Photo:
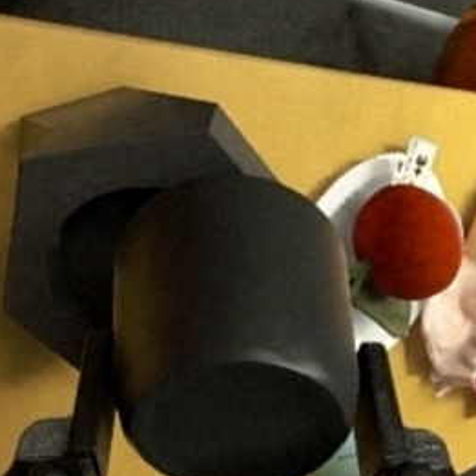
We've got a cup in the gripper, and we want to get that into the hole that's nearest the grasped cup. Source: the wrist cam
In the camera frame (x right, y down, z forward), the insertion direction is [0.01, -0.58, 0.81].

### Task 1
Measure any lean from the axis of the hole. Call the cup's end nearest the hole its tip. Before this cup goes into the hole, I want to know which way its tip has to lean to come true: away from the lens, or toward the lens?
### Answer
Away from the lens
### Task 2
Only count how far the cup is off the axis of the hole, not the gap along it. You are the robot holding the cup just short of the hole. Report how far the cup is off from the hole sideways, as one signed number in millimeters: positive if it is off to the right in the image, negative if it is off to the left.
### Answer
+25 mm
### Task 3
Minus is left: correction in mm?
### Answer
-25 mm
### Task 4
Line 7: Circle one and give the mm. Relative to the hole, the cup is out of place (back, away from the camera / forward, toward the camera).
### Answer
Forward, toward the camera, 17 mm
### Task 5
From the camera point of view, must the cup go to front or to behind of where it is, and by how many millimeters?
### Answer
To behind, 17 mm
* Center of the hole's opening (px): (158, 290)
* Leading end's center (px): (232, 278)
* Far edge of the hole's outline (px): (144, 372)
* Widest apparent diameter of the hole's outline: 223 px
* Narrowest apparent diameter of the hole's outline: 181 px
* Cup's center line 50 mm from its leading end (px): (235, 381)
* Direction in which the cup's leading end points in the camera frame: [-0.05, -0.67, 0.74]
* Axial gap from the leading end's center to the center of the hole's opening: 8 mm
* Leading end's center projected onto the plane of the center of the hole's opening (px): (233, 267)
